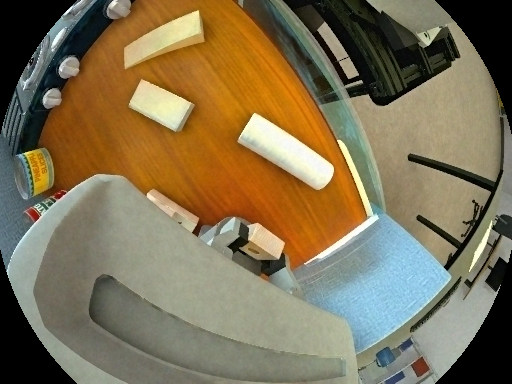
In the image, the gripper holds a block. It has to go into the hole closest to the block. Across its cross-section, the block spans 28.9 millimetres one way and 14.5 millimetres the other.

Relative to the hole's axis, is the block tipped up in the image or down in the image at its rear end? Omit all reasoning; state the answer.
down
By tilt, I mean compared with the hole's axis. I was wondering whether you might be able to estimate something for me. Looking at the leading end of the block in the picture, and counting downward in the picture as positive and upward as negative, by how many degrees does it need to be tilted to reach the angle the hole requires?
+12°
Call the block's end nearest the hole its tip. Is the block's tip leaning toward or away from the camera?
It's leaning away from the camera.
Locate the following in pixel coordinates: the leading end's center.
(247, 244)
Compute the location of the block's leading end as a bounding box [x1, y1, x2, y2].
[229, 227, 263, 259]
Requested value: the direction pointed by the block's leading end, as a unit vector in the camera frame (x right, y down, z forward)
[-0.56, 0.29, 0.78]
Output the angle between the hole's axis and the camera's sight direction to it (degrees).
45
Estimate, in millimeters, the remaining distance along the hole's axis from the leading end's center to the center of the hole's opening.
6.9 mm
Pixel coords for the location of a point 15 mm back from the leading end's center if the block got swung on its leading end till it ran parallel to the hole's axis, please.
(259, 237)
